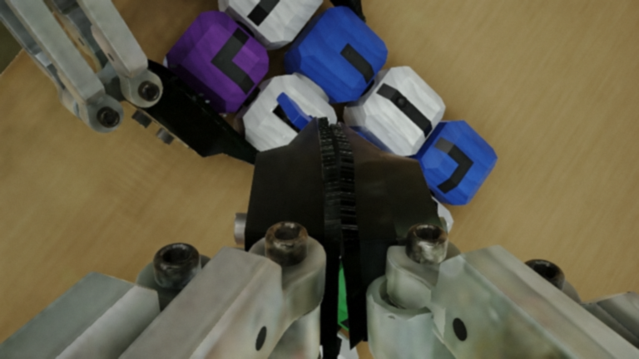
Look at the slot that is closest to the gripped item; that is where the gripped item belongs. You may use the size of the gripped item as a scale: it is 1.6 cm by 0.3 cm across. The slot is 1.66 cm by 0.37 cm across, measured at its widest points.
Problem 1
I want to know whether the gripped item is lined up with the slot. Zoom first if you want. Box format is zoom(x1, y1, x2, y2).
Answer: zoom(180, 40, 340, 200)
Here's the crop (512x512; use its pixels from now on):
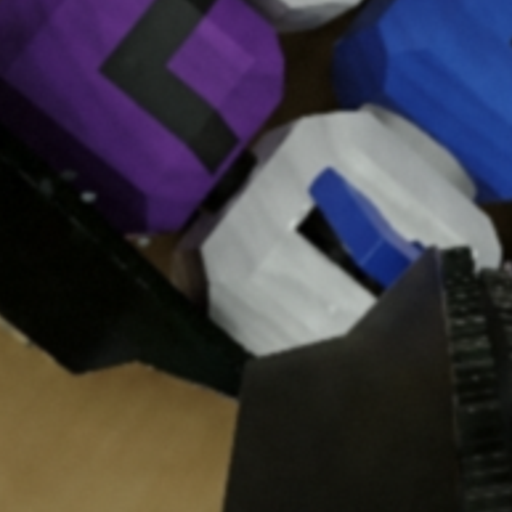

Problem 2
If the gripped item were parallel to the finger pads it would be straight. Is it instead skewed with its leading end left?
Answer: yes

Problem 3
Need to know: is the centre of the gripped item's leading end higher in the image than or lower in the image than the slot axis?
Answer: higher

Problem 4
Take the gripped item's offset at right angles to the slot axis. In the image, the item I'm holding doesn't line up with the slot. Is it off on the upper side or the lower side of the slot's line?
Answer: upper

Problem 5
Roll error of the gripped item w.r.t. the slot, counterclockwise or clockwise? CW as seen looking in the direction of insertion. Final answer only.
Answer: counterclockwise

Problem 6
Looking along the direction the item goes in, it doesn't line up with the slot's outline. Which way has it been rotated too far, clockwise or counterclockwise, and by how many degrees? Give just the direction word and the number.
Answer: counterclockwise 2

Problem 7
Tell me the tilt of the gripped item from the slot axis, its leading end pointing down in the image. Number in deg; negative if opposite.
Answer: -20

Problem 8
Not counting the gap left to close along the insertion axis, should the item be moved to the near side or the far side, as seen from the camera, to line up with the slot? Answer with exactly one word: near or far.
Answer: far

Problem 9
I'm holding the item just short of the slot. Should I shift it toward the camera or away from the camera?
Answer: I should shift it away from the camera.
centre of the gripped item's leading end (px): (376, 222)
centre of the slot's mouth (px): (365, 265)
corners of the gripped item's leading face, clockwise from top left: (321, 162), (442, 263), (427, 280), (306, 180)
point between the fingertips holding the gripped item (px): (460, 294)
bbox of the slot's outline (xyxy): [295, 201, 433, 328]
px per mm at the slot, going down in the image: 9.3
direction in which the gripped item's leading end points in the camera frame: [-0.27, -0.42, 0.86]
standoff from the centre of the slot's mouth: 31.2 mm
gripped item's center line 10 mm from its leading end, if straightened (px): (410, 218)
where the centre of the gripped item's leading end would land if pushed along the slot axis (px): (291, 234)
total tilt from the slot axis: 20 deg
